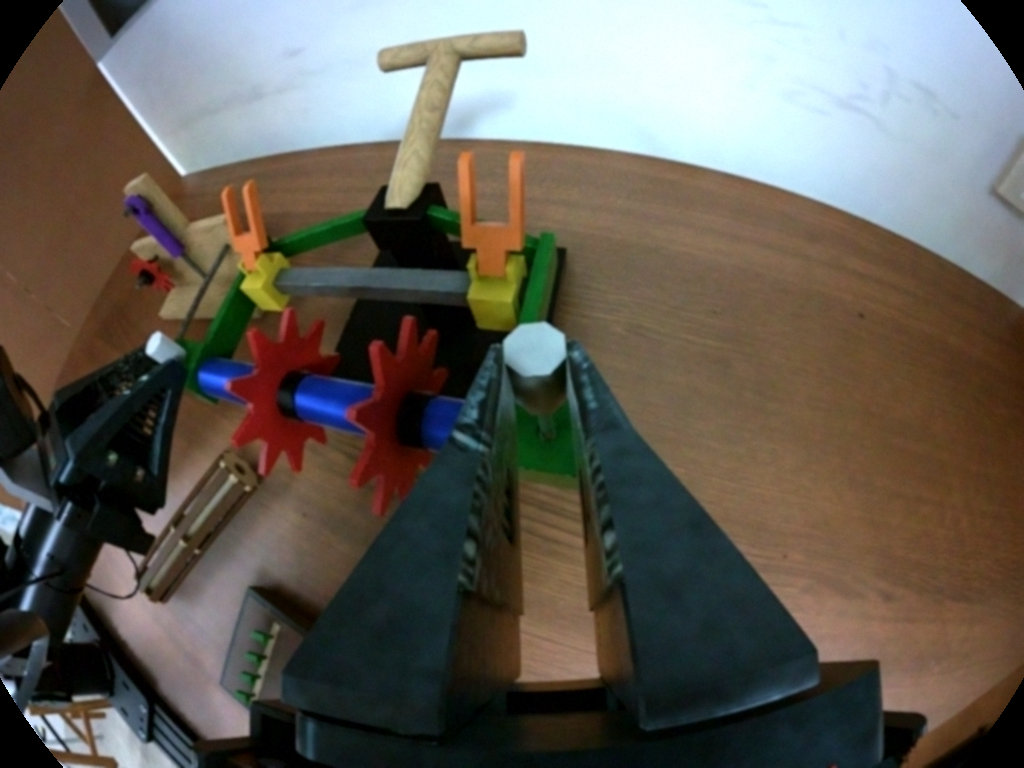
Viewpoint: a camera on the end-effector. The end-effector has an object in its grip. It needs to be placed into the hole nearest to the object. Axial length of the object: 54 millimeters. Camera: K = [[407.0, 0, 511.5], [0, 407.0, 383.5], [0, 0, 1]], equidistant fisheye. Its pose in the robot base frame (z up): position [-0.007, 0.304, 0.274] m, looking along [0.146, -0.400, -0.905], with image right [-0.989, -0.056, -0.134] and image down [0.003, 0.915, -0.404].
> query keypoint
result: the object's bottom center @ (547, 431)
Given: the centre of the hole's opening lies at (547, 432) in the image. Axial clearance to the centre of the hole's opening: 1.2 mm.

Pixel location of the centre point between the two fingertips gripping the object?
(536, 359)

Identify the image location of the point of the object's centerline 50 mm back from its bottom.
(535, 357)

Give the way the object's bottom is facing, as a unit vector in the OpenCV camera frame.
[0.13, 0.45, 0.88]

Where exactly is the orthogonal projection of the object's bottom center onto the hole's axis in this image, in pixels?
(547, 431)

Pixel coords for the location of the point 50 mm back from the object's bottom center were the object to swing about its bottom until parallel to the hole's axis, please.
(535, 367)

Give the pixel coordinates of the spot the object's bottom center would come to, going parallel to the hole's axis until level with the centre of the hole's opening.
(547, 432)

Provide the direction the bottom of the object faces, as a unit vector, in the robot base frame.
[0.00, 0.05, -1.00]

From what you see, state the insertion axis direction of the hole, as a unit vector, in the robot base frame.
[0.00, 0.00, -1.00]

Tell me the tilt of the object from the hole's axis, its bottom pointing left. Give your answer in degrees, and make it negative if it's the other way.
0.5

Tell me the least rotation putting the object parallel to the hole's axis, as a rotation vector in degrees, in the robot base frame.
[-3, 0, 0]

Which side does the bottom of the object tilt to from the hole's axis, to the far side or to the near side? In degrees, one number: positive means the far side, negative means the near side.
-3.0

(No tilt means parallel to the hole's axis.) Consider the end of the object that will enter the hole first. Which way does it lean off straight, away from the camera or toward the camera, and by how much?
Toward the camera, 3.0°

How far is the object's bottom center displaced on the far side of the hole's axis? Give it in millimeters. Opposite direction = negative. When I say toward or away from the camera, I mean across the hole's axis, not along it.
-0.3
